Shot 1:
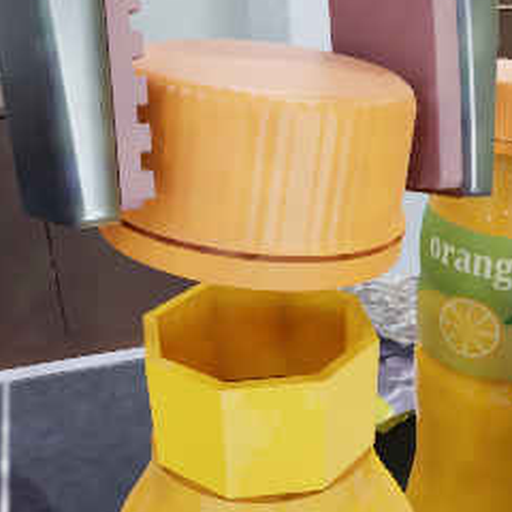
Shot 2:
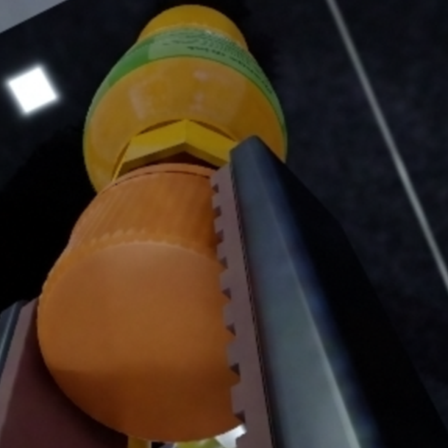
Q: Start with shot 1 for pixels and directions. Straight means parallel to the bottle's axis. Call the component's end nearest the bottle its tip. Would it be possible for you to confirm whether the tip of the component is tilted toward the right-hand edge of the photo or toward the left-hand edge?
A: It is tilted toward the left-hand edge.

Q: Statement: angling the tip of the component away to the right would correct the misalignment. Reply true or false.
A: true

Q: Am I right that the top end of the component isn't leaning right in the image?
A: No

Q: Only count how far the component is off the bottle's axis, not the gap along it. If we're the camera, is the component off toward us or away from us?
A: away from us
